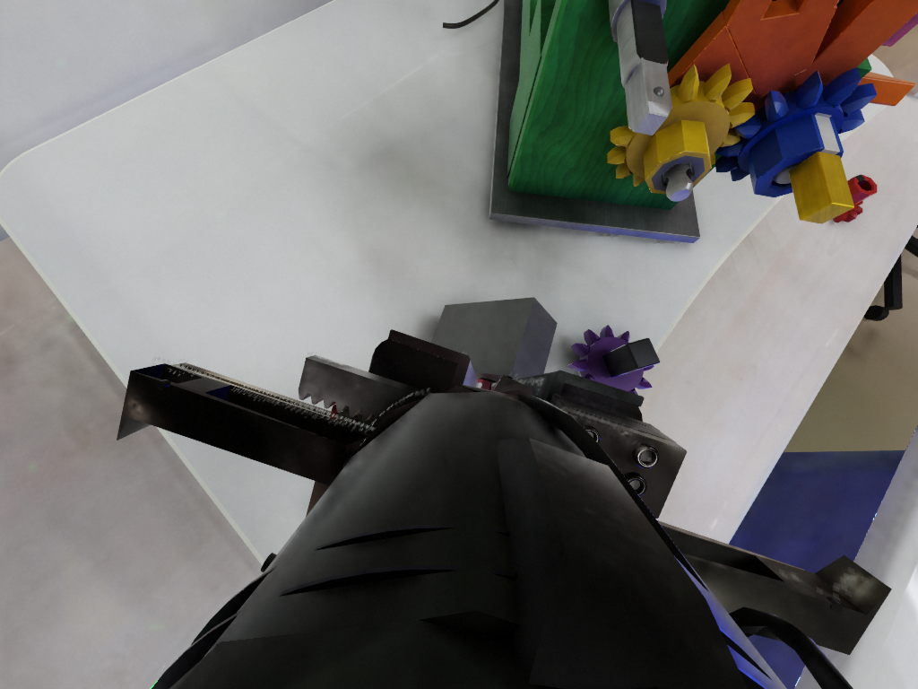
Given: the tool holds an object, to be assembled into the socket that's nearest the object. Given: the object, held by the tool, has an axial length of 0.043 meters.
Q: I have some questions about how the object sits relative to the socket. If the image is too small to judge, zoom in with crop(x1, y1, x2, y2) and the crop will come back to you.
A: crop(430, 330, 530, 430)
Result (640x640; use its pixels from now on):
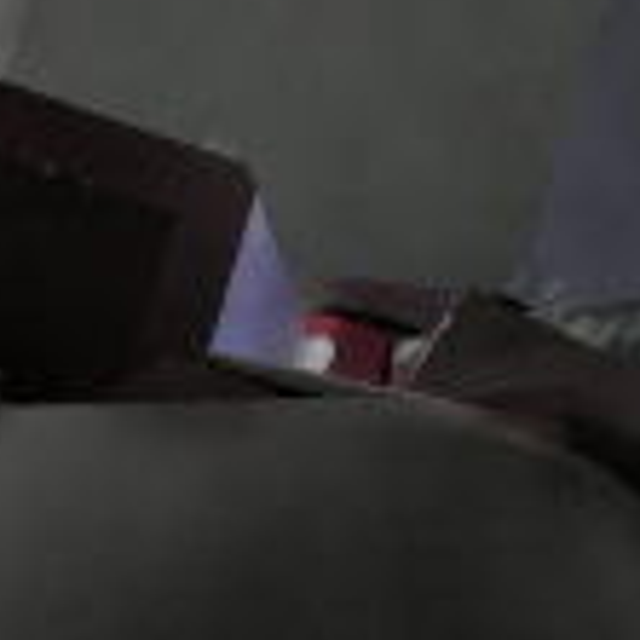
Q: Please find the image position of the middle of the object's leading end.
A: (358, 330)
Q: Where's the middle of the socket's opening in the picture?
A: (390, 335)
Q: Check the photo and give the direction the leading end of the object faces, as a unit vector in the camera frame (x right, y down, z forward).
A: [0.31, -0.92, 0.24]
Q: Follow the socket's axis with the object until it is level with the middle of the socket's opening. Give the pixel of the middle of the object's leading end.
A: (364, 310)
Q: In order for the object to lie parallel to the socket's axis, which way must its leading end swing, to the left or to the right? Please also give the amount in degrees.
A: right, 1°
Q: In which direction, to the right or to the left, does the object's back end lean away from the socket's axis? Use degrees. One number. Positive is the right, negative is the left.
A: 1
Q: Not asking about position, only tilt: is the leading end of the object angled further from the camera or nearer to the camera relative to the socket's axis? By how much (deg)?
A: nearer, 3°
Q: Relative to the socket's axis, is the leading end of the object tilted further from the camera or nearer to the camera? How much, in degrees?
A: nearer, 3°
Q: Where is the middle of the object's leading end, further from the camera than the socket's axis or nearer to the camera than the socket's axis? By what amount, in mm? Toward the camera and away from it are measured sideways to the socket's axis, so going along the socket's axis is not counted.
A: Can't tell exactly from this view: probably between 9 mm nearer and 2 mm further. I'd look again from closer, or from another side.
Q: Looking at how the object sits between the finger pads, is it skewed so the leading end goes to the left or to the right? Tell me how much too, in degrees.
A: Can't tell exactly from this view: somewhere between 23° left and 7° right. I'd look again from closer, or from another side.
